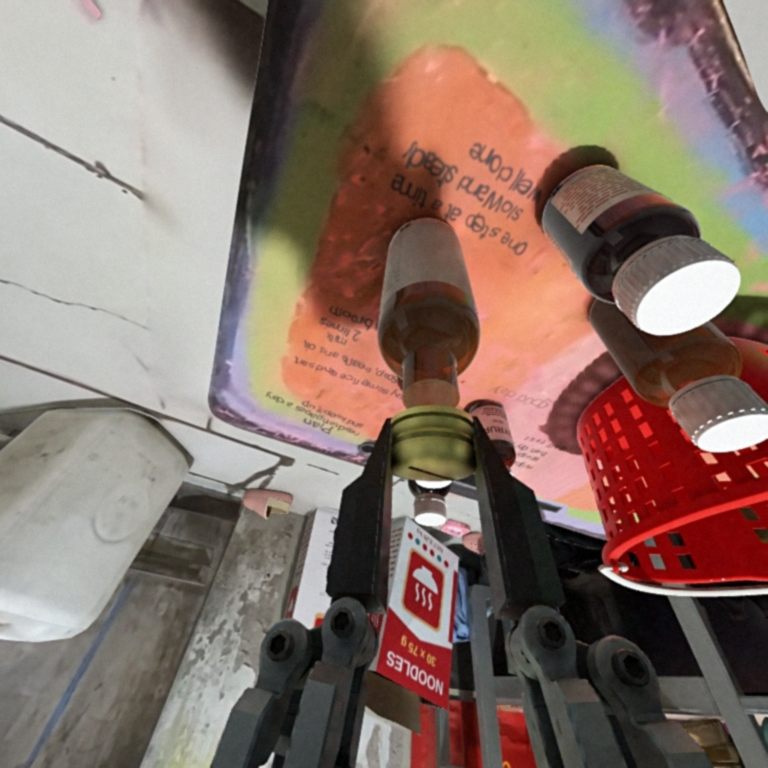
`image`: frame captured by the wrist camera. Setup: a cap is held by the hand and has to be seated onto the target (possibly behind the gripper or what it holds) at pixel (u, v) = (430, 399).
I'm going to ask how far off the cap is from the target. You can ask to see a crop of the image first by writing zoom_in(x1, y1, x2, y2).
zoom_in(340, 330, 510, 500)
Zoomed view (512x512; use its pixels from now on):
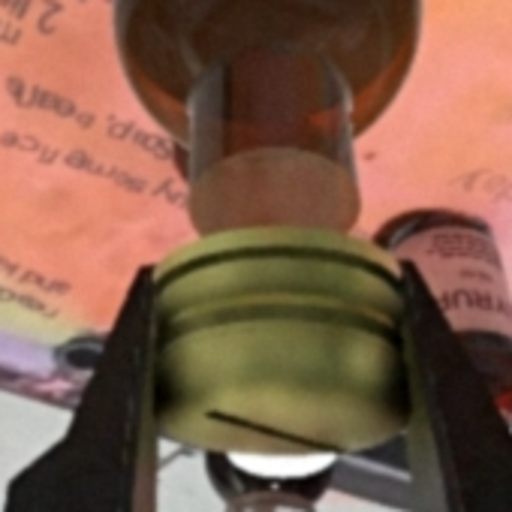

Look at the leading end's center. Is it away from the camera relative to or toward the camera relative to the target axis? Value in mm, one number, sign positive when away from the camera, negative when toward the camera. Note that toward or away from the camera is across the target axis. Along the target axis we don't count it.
1.6

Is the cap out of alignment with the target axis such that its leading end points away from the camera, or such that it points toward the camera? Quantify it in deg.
14 degrees toward

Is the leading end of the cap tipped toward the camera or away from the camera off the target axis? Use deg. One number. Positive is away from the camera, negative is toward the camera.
-14

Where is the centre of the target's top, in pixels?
(273, 208)

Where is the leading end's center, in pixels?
(274, 277)

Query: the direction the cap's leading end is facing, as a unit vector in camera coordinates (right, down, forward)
[0.04, -0.86, 0.51]

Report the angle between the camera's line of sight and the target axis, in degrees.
48

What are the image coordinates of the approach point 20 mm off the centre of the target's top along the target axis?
(279, 338)

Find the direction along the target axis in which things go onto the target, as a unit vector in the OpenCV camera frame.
[0.07, -0.71, 0.70]

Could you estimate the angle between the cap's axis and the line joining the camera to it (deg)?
66

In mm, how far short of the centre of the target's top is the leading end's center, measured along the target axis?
9.9 mm

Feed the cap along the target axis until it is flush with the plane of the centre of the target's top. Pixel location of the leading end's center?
(272, 217)
